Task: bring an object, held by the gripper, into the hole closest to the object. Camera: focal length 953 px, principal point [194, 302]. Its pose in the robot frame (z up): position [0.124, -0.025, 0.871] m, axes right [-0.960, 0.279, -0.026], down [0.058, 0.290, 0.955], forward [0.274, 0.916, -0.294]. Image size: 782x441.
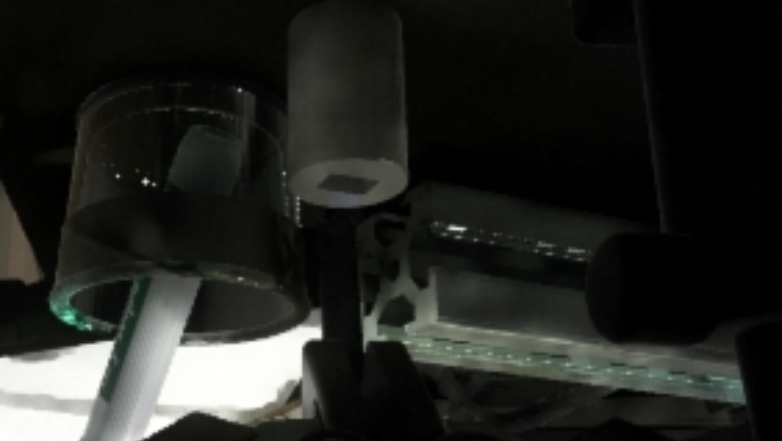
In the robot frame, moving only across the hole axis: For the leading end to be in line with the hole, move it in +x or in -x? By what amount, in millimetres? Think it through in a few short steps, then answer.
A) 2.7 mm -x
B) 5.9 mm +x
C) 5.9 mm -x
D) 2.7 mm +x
Move right ≈ 2.7 mm, along [-0.99, 0.13, 0.00]
Move away from the camera ≈ -0.4 mm, along [0.13, 0.99, 0.00]
x: 2.7 × -0.99 + -0.4 × 0.13 = -2.7 mm
Answer: A

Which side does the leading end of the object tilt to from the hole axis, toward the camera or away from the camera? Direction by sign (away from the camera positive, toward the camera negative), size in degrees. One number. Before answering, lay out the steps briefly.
If it were straight, the object would be seen about 68° from end-on
It's seen about 55° from end-on
Its tail end leans 68 - 55 = 13° toward the camera, so its leading end points away from the camera
Answer: +13

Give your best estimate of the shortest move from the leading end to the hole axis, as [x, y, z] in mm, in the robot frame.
[-2.7, -0.1, 0.0]

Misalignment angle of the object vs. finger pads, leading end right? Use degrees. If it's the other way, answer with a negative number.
0

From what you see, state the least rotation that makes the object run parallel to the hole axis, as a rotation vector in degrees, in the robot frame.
[-13, 4, 0]

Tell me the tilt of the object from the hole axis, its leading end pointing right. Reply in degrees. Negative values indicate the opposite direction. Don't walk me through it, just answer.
-2

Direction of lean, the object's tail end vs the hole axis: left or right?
Right

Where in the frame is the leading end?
[335, 222]

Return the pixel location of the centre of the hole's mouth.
[347, 184]

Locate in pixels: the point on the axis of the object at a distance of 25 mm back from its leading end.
[341, 329]

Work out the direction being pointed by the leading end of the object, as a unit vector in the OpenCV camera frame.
[0.03, -0.86, 0.50]

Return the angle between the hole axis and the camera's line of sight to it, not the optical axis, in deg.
66 degrees

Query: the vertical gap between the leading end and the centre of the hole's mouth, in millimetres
8.3 mm

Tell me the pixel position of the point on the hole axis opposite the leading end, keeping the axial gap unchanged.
[348, 221]

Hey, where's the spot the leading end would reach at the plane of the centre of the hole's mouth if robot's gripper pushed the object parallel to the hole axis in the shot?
[334, 185]
